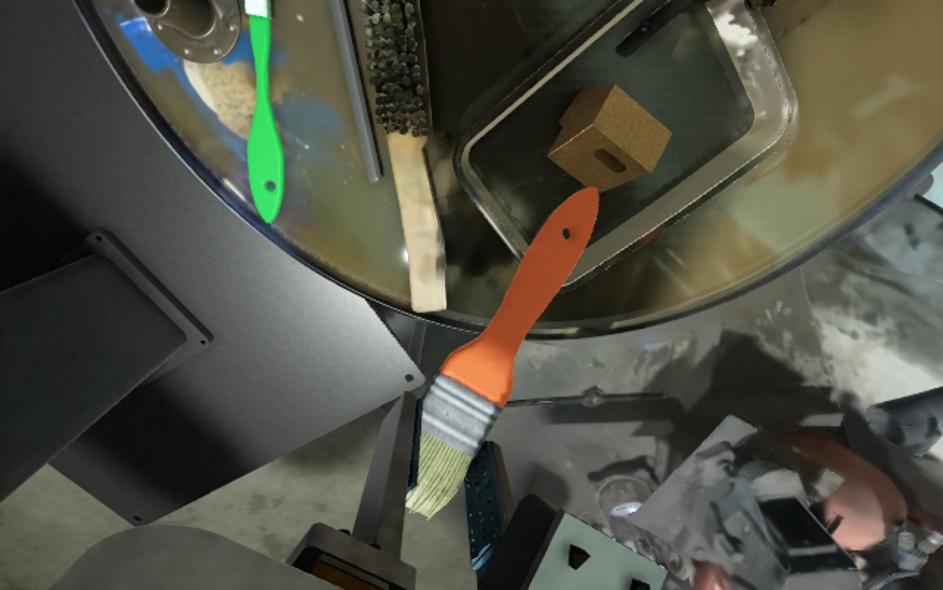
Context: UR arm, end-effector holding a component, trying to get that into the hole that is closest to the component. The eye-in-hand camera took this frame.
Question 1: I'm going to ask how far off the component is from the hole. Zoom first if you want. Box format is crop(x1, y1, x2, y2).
crop(470, 100, 690, 320)
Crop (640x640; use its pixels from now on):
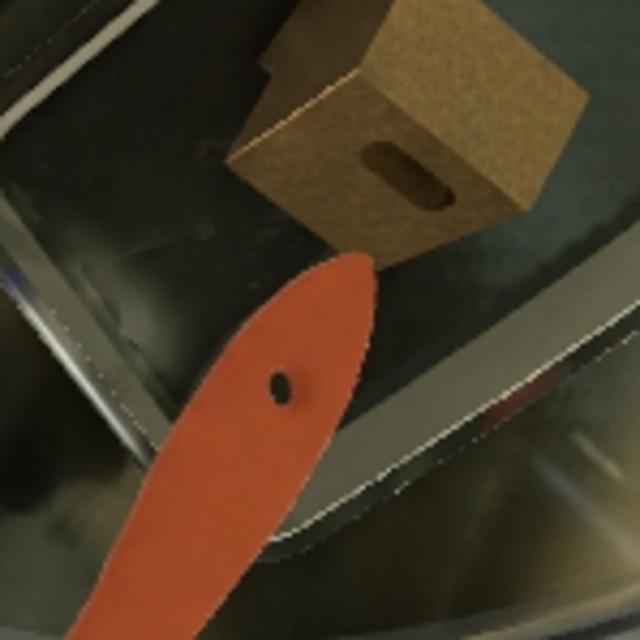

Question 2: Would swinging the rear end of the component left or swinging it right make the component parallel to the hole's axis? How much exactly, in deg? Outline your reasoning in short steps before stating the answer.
Leading end at (359, 258)
50 mm back along its center line: (205, 511)
If it were straight, that would be at (218, 515)
The difference has a component of 13.4 px left
At about 6.29 px/mm, that's 13.4 / 6.29 = 2.1 mm
Its rear end leans asin(2.1 / 50) = 2° that way, so its leading end points right
Final answer: right, 2 degrees

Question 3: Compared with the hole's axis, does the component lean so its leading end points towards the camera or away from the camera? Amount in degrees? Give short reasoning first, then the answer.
If it were straight, the component would be seen about 62° from end-on
It's seen about 64° from end-on
Its rear end leans 64 - 62 = 2° away from the camera, so its leading end points towards the camera
Final answer: towards, 2 degrees

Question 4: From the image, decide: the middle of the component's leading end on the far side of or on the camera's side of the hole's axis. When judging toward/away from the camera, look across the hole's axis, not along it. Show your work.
Leading end at (359, 258), hole at (406, 177)
Gap along the axis ≈ 17.9 mm
Pushed straight in, it lands at (408, 170)
Its miss has a component of 6.7 px towards the camera
Scale that way ≈ 3.42 px/mm
Offset = 6.7 / 3.42 = 2.0 mm
Final answer: camera's side

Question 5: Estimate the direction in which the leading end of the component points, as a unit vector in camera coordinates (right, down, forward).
[0.53, -0.84, 0.10]

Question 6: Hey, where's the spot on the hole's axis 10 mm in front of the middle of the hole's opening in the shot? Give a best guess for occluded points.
(380, 225)

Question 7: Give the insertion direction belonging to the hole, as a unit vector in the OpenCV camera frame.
[0.49, -0.86, 0.14]
